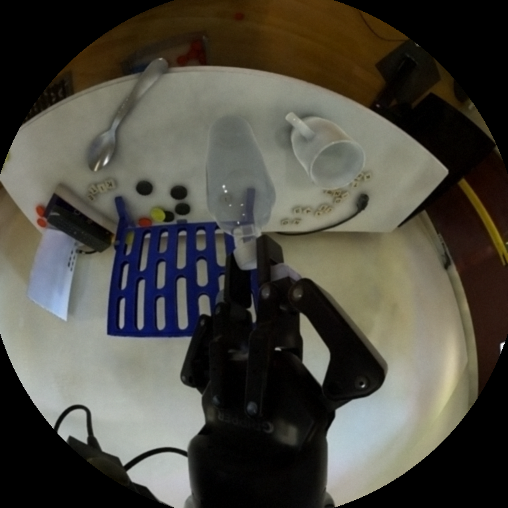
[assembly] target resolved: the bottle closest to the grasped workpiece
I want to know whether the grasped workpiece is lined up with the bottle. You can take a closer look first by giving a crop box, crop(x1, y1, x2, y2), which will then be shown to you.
crop(200, 190, 300, 290)
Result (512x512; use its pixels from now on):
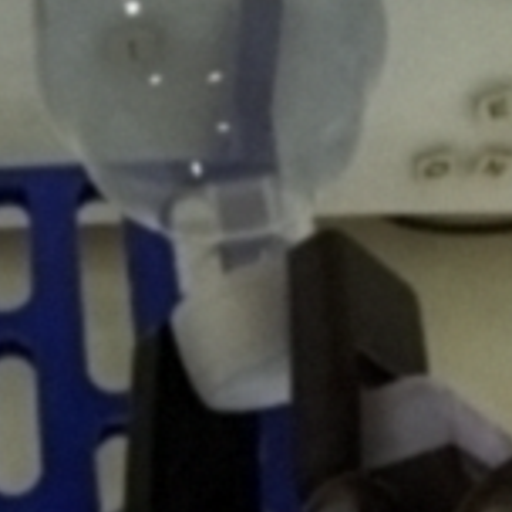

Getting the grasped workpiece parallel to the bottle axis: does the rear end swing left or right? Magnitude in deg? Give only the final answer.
6.0° left

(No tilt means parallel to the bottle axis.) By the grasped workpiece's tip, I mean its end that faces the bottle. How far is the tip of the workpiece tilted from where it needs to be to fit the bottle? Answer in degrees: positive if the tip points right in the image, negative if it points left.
-6.0°

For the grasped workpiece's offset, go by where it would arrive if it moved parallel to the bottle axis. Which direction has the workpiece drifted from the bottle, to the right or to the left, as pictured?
It has drifted to the right.

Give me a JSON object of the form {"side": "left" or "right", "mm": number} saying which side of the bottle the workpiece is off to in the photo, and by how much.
{"side": "right", "mm": 1.6}

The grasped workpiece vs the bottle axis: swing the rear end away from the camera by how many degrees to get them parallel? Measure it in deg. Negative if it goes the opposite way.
-8.6

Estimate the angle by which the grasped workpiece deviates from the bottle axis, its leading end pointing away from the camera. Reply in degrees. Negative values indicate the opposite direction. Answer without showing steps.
-8.6
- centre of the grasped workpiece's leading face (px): [263, 298]
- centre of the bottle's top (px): [247, 271]
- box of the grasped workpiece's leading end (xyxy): [170, 252, 353, 337]
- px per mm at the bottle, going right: 6.6
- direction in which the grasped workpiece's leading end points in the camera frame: [-0.27, -0.91, 0.32]
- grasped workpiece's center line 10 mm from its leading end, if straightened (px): [274, 358]
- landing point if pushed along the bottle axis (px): [257, 268]
